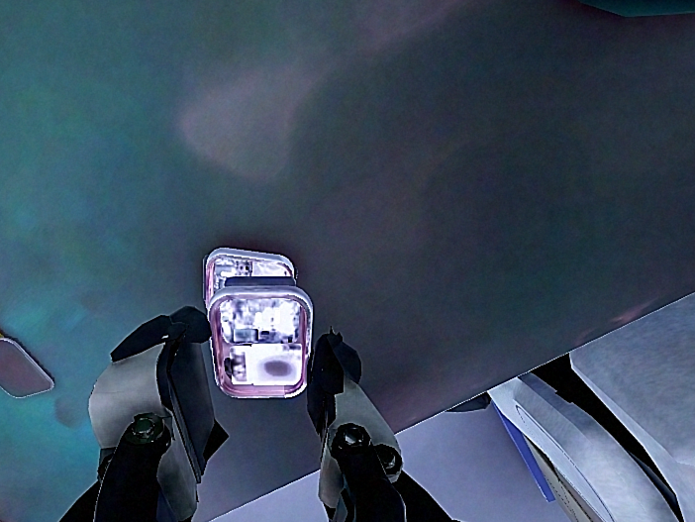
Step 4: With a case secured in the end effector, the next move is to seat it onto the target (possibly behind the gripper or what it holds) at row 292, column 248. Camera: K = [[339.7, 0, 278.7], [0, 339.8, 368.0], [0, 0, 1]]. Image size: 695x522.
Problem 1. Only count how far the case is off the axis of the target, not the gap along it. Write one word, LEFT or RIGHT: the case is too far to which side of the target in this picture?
RIGHT
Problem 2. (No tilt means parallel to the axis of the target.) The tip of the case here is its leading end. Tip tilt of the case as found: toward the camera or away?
As found, the tip is tilted 5° away from the camera.
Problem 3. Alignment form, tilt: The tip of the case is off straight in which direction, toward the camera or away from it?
The tip is off straight by 5° away from the camera.
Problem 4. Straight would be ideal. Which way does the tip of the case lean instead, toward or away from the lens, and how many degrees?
Away from the lens, 5°
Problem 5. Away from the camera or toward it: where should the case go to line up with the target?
Away from it
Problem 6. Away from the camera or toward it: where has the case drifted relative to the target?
Toward it
